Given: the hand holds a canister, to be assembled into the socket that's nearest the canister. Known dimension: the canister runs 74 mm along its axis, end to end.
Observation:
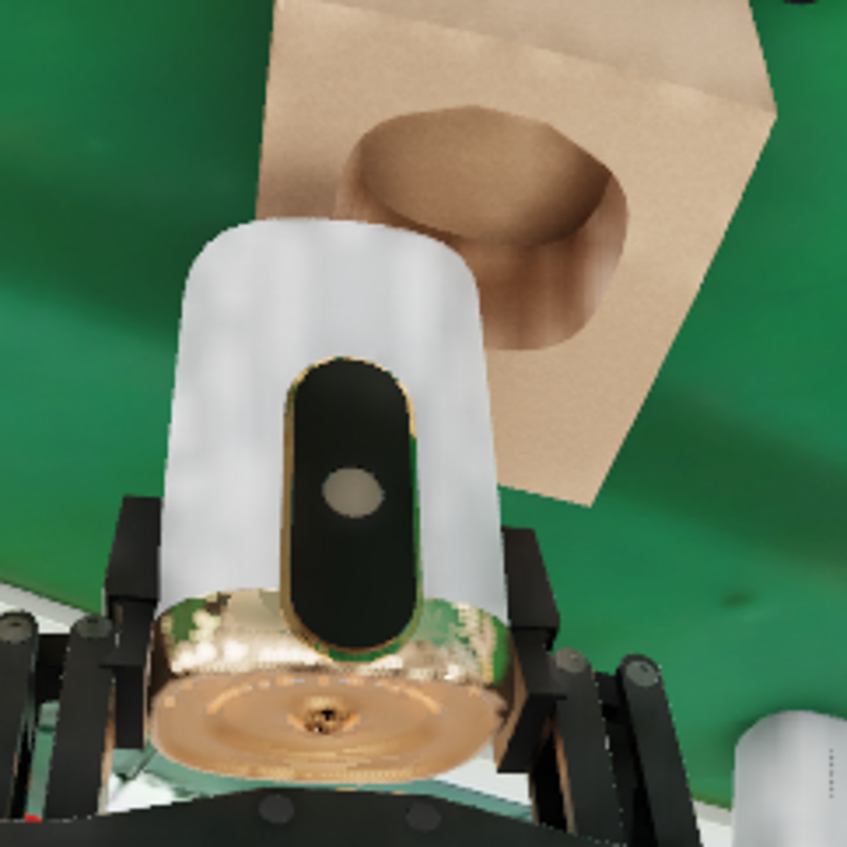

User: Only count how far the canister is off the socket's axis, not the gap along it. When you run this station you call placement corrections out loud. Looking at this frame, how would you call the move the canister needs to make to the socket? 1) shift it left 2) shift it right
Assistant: 2
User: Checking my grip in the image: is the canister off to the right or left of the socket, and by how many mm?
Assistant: Left, 22.6 mm
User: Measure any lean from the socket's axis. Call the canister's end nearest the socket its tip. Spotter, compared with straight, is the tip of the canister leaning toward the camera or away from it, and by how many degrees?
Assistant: Toward the camera, 5°
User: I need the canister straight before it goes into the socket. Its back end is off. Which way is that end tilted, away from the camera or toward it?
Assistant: Away from the camera.
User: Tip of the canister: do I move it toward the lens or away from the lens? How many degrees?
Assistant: Away from the lens, 5°
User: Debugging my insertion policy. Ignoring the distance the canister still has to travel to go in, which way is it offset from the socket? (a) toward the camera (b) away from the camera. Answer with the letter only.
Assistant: b
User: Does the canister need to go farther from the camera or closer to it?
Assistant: Closer to the camera, by 7.5 mm.
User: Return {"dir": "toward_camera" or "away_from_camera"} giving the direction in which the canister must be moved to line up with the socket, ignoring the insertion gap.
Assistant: {"dir": "toward_camera"}
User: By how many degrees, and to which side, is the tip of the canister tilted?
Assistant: 12° to the left
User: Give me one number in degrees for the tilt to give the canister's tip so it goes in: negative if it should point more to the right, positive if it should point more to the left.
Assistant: -12°
